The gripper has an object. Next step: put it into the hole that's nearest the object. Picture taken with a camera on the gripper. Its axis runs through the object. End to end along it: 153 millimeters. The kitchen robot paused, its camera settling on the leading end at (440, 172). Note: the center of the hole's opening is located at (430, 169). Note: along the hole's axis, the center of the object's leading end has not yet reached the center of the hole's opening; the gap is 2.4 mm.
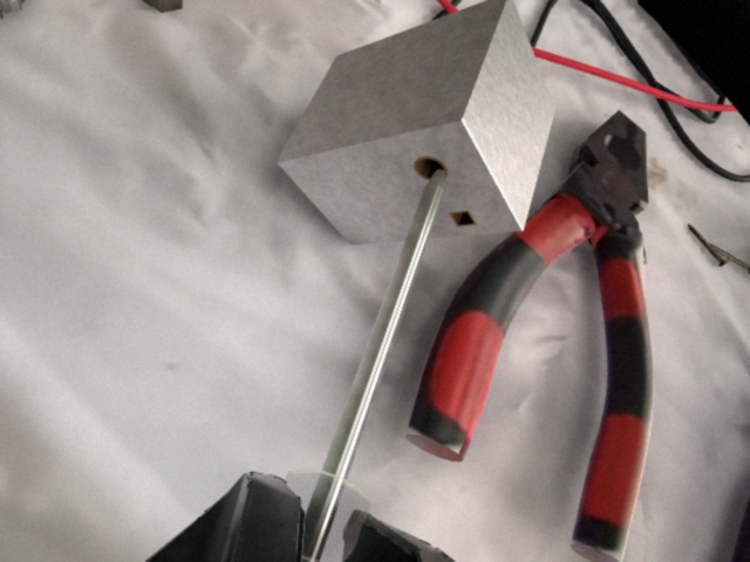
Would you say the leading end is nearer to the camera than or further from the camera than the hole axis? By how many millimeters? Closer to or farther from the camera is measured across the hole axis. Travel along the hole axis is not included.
Nearer, 2.8 mm
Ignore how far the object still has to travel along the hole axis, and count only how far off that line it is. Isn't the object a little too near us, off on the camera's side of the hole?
Yes
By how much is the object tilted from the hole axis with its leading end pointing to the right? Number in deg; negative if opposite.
-0.9
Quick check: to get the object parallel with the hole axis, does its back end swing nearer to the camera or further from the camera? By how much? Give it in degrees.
Further, 0.2°
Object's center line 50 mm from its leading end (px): (376, 354)
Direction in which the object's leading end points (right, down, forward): [0.31, -0.83, 0.46]
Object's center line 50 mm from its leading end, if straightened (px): (372, 353)
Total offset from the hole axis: 3.9 mm
